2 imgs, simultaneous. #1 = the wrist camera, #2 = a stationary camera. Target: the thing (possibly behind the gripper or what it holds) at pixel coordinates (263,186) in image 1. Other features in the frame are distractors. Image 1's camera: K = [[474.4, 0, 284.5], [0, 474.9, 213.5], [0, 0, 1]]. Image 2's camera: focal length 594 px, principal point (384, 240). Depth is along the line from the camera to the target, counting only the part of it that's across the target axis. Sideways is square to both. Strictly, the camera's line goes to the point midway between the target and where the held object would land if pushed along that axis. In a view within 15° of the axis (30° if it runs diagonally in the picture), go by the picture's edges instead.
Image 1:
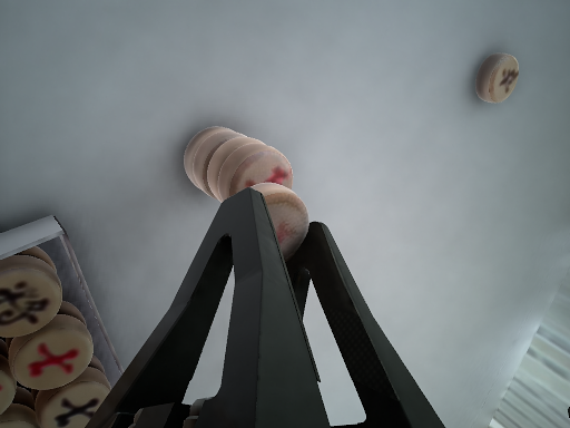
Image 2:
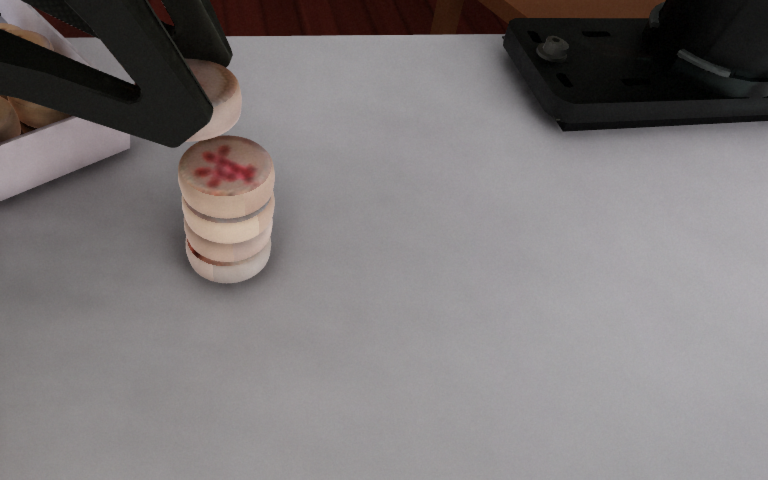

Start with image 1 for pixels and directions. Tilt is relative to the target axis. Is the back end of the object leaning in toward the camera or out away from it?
toward
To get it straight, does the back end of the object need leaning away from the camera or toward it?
Away from the camera
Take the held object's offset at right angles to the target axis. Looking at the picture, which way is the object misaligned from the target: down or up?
Down
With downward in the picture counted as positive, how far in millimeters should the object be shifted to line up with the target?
-9 mm
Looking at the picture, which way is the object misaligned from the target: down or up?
Down
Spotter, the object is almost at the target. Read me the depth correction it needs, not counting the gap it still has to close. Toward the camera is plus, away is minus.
-3 mm
